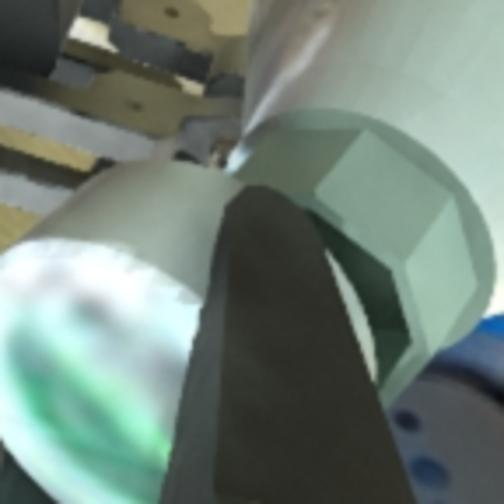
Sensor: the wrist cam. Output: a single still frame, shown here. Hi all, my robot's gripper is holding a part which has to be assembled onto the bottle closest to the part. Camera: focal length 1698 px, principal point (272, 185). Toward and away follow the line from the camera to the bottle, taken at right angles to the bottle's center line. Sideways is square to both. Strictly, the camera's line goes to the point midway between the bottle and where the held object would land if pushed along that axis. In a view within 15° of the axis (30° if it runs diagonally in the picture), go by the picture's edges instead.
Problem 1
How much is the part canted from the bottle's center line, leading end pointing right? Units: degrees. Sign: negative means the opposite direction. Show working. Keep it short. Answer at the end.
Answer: Leading end at (213, 314)
10 mm back along its center line: (149, 382)
If it were straight, that would be at (154, 387)
The difference has a component of 6.6 px left
At about 12.67 px/mm, that's 6.6 / 12.67 = 0.5 mm
Its rear end leans asin(0.5 / 10) = 3° that way, so its leading end points right
=> 3
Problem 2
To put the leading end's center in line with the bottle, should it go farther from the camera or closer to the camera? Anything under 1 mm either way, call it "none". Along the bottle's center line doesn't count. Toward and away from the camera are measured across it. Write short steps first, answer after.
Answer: Leading end at (213, 314), bottle at (298, 307)
Gap along the axis ≈ 9.5 mm
Pushed straight on, it lands at (264, 251)
Its miss has a component of 23.3 px closer to the camera
Scale that way ≈ 8.0 px/mm
Offset = 23.3 / 8.0 = 2.9 mm
=> Farther
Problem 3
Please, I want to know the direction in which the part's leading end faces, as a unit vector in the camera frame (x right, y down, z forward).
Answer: [0.48, -0.48, 0.73]
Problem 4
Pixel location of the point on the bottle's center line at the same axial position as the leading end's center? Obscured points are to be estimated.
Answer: (250, 372)
